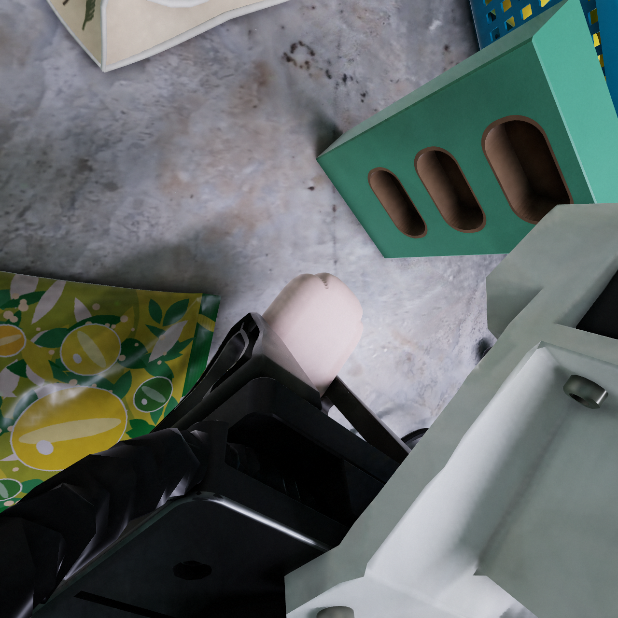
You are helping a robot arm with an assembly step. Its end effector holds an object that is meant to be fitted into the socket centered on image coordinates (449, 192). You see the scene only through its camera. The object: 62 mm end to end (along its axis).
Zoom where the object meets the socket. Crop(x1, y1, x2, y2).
crop(160, 40, 510, 390)
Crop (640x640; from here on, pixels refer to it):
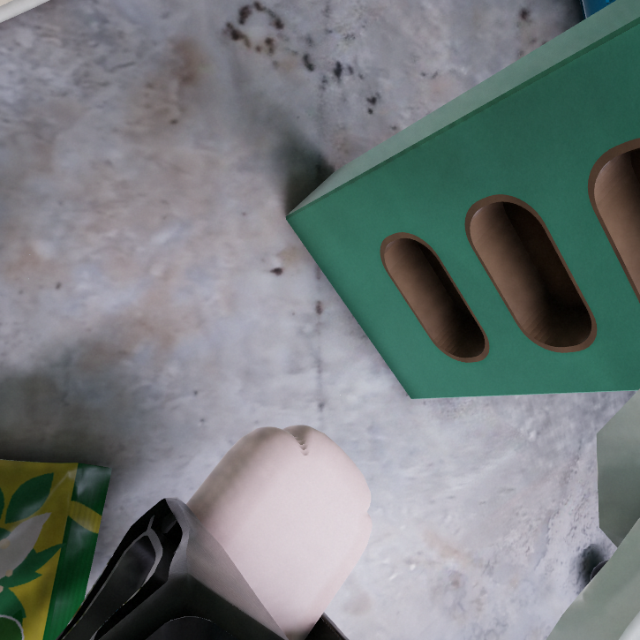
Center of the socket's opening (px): (530, 279)
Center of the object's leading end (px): (335, 449)
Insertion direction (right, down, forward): [0.66, -0.70, 0.26]
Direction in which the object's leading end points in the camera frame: [0.58, -0.77, 0.27]
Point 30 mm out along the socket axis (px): (457, 359)
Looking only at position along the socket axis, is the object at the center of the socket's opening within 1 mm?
No
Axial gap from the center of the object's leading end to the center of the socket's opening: 61.2 mm
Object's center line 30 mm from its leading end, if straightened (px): (253, 538)
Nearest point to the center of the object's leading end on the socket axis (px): (373, 451)
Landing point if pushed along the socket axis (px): (482, 291)
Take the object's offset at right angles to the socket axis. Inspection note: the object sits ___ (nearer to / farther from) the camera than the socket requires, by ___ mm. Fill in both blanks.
Farther from, 14.9 mm
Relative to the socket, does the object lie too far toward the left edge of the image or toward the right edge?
It lies too far toward the left edge.
